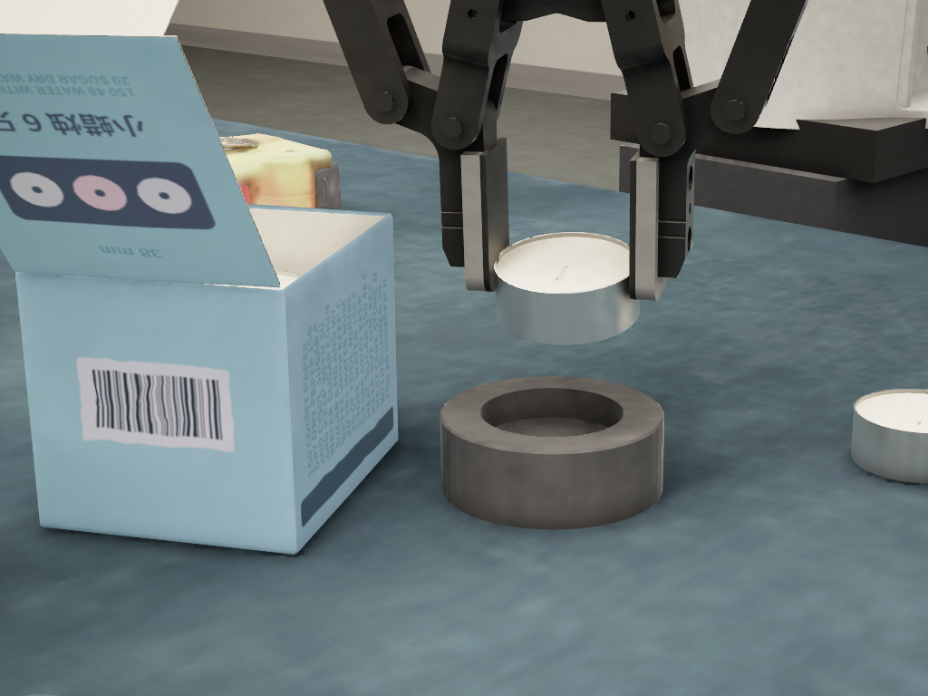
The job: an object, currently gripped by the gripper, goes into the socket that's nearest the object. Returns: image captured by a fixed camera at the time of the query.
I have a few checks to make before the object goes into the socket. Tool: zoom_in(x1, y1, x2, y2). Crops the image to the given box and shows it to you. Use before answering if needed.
zoom_in(440, 230, 730, 520)
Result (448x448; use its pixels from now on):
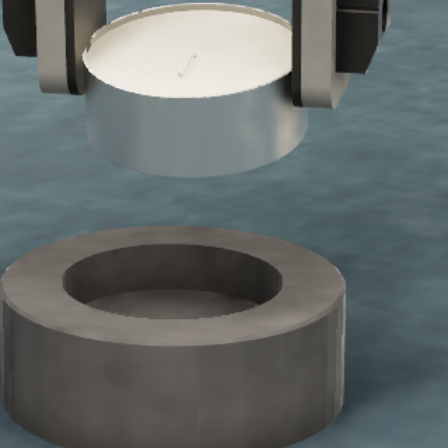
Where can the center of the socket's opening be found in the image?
(172, 280)
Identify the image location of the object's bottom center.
(197, 127)
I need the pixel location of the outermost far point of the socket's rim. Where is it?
(172, 243)
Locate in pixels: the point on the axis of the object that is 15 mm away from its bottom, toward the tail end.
(194, 48)
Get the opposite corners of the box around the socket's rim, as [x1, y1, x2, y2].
[61, 244, 283, 319]
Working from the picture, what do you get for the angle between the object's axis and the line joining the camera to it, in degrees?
63.4°
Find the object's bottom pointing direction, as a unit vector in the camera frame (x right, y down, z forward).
[0.06, 0.88, 0.46]
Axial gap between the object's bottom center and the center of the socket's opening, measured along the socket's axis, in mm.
32 mm
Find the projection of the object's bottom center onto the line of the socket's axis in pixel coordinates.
(172, 110)
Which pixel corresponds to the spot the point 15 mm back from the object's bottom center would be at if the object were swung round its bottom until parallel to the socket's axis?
(197, 43)
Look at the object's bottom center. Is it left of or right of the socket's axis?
right
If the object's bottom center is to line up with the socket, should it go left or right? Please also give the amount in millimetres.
left, 4 mm
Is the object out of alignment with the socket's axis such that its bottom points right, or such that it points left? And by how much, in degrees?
right, 2.4°
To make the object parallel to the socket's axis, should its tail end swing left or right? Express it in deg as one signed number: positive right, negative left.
2.4
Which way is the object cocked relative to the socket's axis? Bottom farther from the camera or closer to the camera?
farther
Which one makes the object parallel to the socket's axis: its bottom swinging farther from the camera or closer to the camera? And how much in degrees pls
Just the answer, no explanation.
closer, 10.0°
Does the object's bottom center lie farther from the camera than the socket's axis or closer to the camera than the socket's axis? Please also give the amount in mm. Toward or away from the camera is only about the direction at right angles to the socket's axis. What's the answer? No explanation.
closer, 11 mm
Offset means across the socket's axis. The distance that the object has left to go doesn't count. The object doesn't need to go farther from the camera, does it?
Yes, it does.
